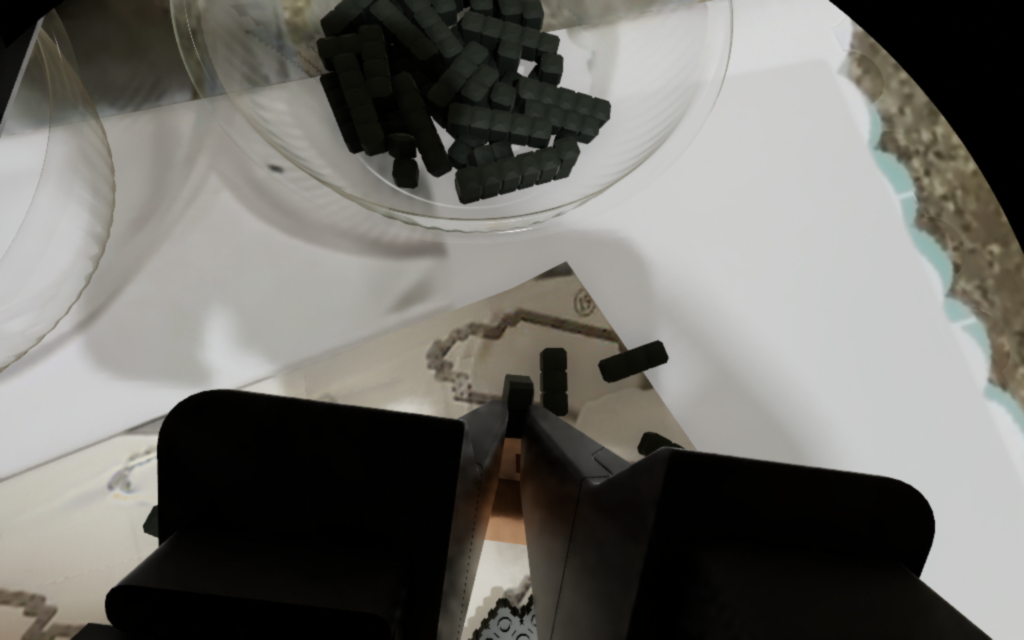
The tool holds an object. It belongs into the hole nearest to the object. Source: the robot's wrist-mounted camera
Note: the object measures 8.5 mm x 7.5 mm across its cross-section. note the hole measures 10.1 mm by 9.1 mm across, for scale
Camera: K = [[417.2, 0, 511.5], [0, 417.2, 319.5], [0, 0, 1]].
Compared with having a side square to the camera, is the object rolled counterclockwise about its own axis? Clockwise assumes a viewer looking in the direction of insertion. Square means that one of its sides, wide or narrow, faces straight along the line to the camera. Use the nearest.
yes
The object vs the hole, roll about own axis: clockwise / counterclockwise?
counterclockwise
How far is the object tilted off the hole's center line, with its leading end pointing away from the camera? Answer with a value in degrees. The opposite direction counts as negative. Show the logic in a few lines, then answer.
Leading end at (512, 433)
10 mm back along its center line: (517, 399)
If it were straight, that would be at (518, 399)
The difference has a component of 0.1 px closer to the camera
At about 1.31 px/mm, that's 0.1 / 1.31 = 0.1 mm
Its tail end leans asin(0.1 / 10) = 1° that way, so its leading end points farther from the camera
=> +1
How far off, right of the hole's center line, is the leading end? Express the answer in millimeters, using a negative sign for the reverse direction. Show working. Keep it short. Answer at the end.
Leading end at (512, 433), hole at (532, 465)
Gap along the axis ≈ 7.2 mm
Pushed straight in, it lands at (508, 457)
Its miss has a component of 24.7 px left
Scale that way ≈ 3.64 px/mm
Offset = 24.7 / 3.64 = 6.8 mm
=> -6.8
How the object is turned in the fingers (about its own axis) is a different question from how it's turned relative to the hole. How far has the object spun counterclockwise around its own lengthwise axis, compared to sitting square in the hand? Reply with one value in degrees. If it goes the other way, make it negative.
+8
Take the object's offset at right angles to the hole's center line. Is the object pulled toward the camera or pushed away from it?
pushed
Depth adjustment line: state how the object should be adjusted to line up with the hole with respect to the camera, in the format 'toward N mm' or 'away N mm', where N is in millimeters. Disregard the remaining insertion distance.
toward 1.6 mm
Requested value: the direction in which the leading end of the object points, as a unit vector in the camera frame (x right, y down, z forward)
[-0.15, 0.97, 0.18]
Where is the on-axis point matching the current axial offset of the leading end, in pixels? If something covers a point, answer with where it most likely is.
(536, 440)
